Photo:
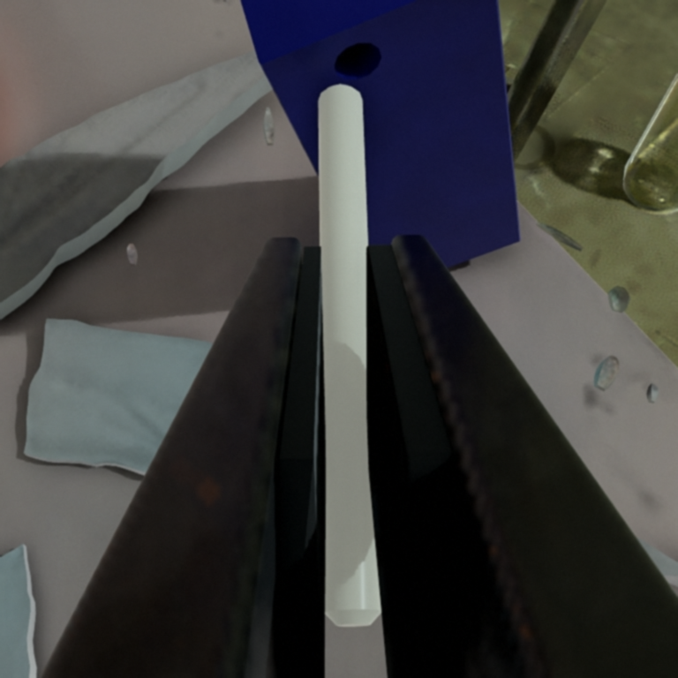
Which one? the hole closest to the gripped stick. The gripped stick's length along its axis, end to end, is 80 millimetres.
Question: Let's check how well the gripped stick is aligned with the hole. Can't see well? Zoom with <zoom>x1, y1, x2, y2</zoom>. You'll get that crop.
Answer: <zoom>230, 30, 500, 300</zoom>
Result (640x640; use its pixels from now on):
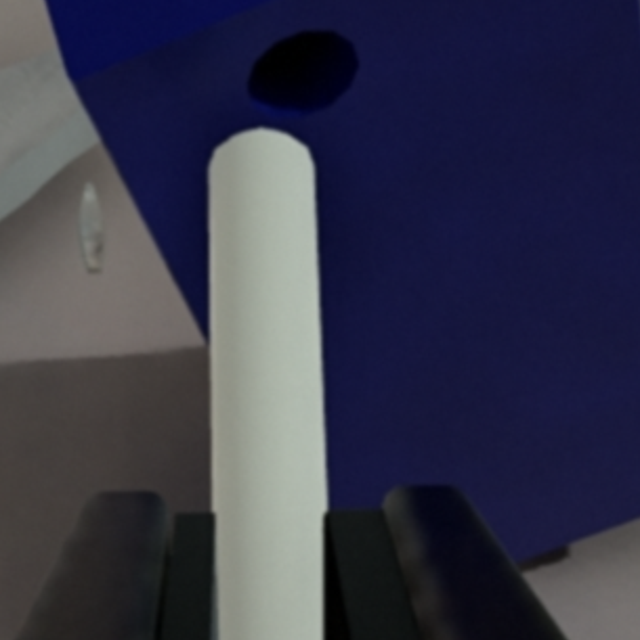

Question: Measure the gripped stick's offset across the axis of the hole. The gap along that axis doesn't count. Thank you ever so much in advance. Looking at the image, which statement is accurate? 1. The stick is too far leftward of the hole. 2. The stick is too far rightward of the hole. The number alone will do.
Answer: 1

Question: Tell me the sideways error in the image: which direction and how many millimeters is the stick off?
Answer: Left, 4.3 mm

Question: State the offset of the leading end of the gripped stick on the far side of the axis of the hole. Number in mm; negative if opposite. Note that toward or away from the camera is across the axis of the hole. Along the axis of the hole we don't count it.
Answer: 1.0

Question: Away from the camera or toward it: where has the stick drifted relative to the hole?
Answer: Away from it

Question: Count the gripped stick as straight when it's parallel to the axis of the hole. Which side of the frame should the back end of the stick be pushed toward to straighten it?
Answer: Right

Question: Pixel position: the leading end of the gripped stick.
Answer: (260, 149)

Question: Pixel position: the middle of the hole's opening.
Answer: (303, 75)

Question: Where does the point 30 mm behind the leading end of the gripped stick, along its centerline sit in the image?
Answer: (270, 538)

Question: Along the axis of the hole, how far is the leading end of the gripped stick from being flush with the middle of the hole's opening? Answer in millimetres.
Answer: 3.7 mm

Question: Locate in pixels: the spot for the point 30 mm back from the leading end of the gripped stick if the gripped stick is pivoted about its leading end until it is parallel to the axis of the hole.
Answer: (388, 518)

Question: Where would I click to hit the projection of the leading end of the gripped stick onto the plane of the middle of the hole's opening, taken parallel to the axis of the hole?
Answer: (246, 108)
